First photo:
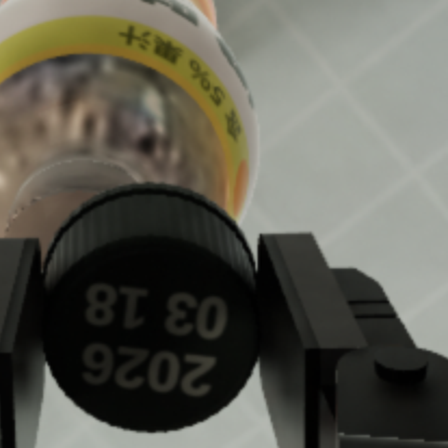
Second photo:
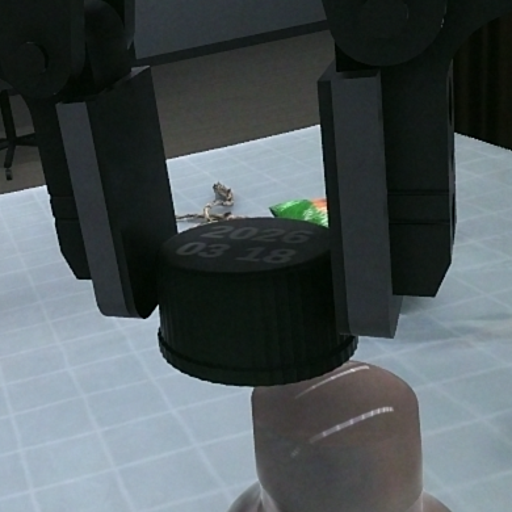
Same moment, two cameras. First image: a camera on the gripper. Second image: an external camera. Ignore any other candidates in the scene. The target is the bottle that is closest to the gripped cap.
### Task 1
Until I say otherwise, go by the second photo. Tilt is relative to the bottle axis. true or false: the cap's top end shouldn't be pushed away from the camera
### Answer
true

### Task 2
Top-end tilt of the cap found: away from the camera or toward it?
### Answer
The top end is tilted 4° away from the camera.

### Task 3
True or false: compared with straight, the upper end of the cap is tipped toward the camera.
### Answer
False

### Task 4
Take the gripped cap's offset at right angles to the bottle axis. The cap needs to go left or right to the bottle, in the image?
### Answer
Right
